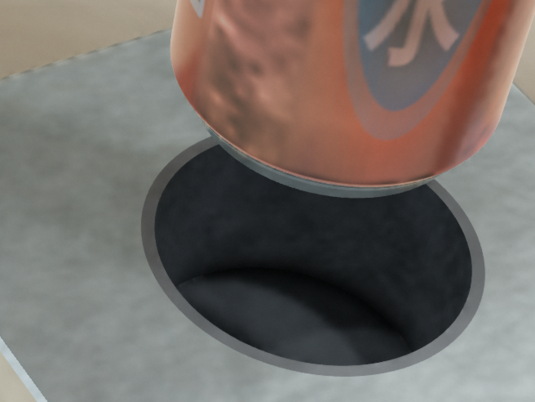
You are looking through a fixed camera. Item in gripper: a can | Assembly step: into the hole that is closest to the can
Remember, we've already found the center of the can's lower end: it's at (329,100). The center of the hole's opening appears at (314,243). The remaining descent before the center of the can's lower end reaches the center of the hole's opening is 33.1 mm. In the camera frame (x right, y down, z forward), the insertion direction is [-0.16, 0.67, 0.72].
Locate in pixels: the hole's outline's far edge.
(341,140)

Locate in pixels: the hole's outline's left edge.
(158,201)

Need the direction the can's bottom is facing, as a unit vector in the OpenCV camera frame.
[-0.15, 0.67, 0.72]

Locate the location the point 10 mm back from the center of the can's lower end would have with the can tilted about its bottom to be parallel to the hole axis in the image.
(341,55)

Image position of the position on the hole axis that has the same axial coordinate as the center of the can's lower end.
(352,106)

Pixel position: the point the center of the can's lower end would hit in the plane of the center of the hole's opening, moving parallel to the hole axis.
(293,237)

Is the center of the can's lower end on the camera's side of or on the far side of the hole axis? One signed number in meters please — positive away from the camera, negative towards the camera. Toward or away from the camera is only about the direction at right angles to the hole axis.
0.0001

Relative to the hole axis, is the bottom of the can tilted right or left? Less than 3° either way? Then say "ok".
ok

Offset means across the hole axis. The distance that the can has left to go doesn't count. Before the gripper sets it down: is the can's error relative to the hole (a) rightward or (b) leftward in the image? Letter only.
b

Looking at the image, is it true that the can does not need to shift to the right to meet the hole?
No

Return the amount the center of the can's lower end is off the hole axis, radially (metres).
0.0039 m
